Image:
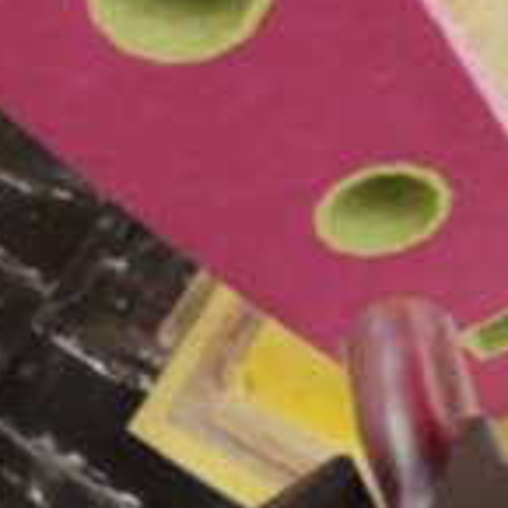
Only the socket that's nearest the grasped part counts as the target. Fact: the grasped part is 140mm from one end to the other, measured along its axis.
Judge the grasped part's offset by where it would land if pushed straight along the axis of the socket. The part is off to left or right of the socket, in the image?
Left
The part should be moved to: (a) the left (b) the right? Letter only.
b
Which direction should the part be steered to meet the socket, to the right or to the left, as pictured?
It should be steered to the right.
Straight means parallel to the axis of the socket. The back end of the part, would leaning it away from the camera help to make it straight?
No
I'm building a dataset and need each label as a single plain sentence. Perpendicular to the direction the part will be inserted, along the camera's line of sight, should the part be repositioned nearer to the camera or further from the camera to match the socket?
It should be repositioned further from the camera.
